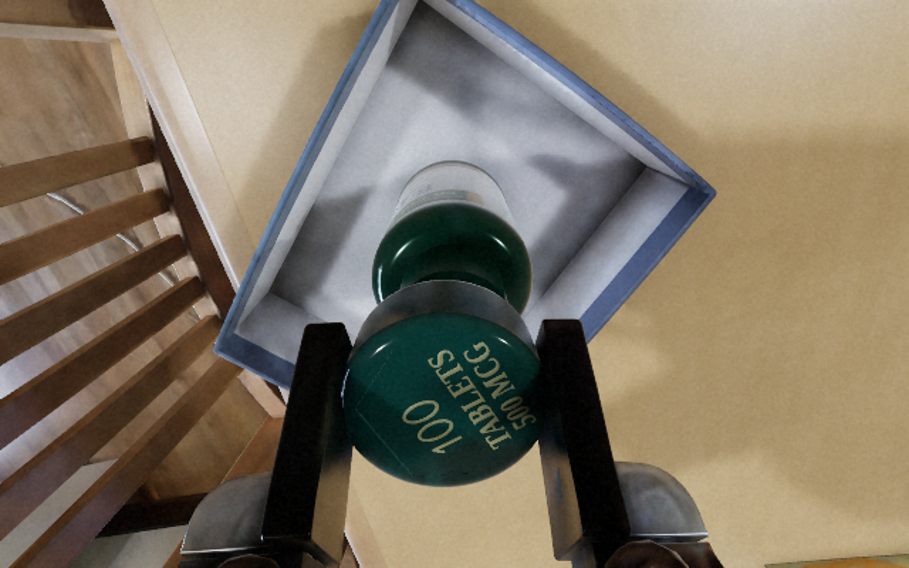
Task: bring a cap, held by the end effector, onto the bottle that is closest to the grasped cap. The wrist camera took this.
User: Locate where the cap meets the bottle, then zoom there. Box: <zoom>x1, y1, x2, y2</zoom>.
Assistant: <zoom>260, 170, 560, 470</zoom>
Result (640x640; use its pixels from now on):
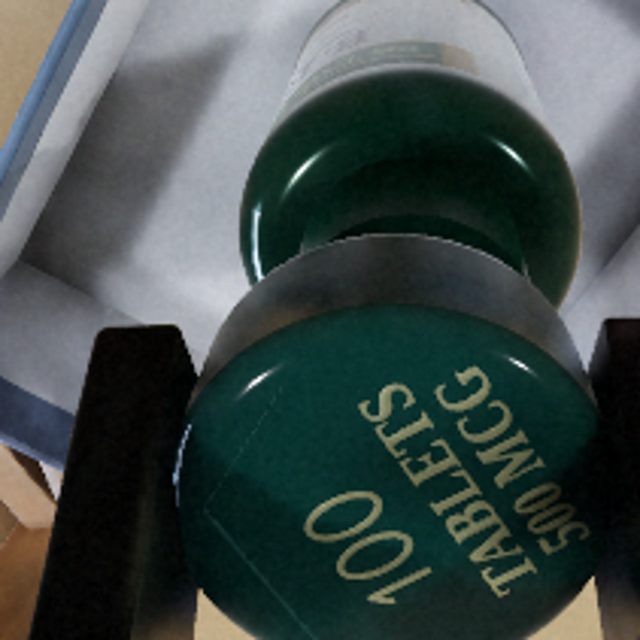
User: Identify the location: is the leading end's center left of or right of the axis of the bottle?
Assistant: left
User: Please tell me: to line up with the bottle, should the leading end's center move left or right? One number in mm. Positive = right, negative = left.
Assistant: 1.8
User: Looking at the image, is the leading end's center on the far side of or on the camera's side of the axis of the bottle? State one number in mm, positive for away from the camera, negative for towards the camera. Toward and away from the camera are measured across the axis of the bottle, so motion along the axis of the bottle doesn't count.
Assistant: -1.9
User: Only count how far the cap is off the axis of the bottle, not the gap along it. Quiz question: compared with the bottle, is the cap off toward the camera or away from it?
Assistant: Toward it
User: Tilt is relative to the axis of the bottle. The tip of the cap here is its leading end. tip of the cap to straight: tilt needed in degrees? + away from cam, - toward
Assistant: -2°
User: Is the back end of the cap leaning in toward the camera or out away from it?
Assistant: toward
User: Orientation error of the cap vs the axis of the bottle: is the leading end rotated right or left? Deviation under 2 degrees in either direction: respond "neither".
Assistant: neither
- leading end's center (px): (394, 406)
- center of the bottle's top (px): (411, 330)
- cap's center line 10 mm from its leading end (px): (393, 464)
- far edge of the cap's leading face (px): (393, 557)
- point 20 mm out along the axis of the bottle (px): (411, 427)
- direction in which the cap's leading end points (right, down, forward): [-0.02, -0.39, 0.92]
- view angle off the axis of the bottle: 30 degrees
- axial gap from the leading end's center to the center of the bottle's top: 19.0 mm
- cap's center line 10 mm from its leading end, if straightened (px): (392, 467)
